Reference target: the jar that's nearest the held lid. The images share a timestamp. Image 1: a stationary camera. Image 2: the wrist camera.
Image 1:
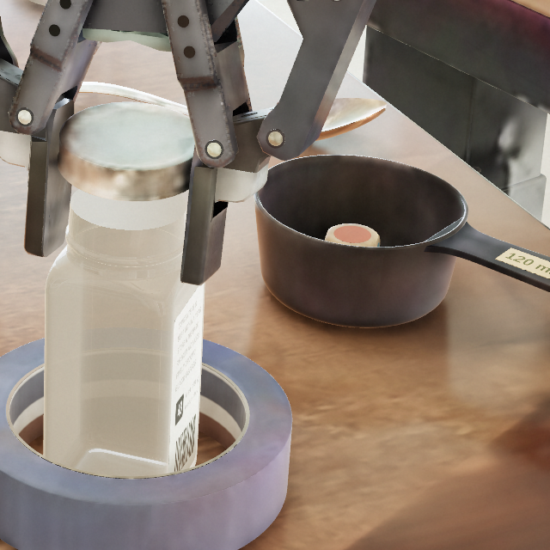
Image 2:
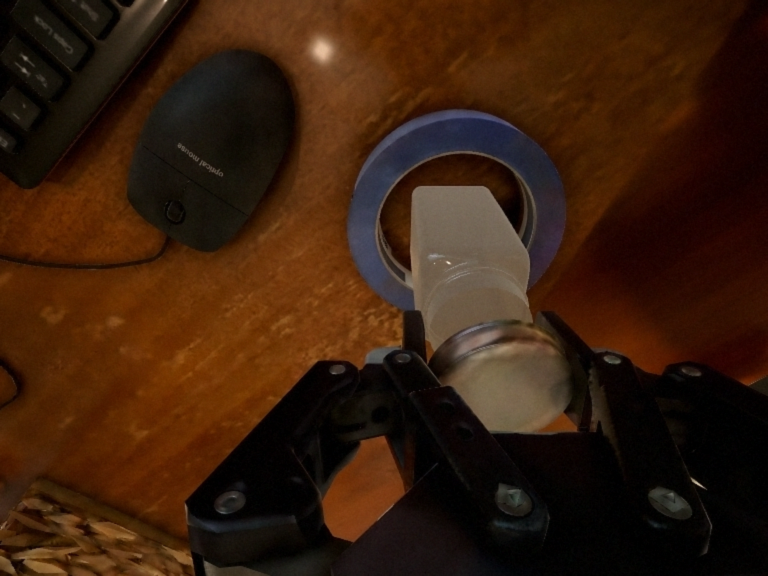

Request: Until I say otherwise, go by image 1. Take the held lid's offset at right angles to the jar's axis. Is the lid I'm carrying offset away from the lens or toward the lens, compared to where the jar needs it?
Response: It's offset toward the lens.
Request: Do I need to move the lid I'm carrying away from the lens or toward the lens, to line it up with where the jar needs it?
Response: I need to move it away from the lens.
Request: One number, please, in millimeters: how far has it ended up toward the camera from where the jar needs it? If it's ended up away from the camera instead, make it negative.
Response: +5.4 mm
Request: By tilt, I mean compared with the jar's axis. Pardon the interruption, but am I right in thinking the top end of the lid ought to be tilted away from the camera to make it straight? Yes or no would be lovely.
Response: Yes
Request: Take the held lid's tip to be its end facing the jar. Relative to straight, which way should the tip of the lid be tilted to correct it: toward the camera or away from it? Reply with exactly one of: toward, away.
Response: toward
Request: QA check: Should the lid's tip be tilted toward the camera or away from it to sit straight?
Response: The tip should be tilted 4° toward the camera.
